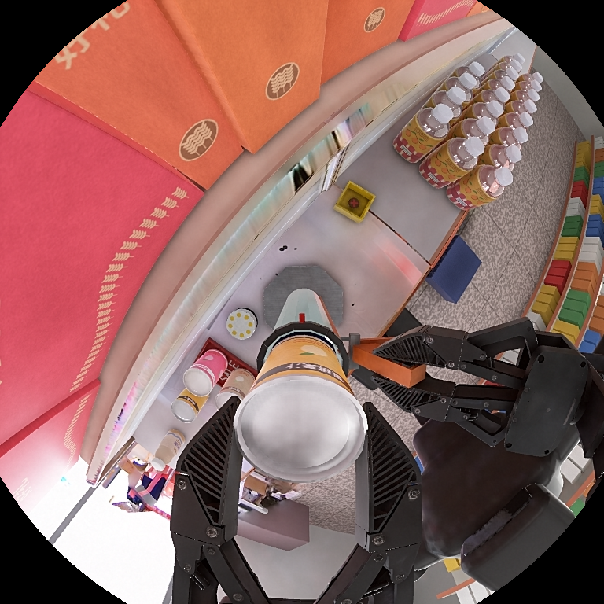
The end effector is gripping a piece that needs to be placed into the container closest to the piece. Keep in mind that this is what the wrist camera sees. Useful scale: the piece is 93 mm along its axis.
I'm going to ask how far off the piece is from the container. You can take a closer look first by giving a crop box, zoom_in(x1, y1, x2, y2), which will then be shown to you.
zoom_in(200, 270, 420, 490)
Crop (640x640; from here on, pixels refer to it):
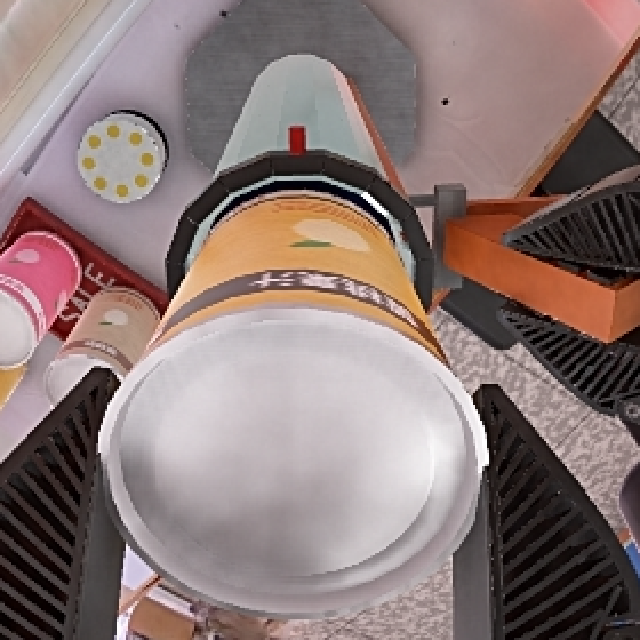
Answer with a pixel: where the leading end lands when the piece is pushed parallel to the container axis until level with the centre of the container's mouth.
[298, 286]
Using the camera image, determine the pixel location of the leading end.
[298, 296]
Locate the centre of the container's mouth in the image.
[300, 285]
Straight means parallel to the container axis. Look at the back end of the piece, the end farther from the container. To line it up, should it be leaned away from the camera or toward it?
Away
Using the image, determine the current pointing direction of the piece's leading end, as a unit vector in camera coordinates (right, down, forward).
[0.01, -0.05, 1.00]
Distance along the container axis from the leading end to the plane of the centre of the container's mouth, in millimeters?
6.5 mm
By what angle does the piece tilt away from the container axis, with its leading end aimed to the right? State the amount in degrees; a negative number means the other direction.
+0.4
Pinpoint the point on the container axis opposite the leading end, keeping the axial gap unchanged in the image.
[300, 294]
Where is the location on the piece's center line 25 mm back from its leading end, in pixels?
[297, 329]
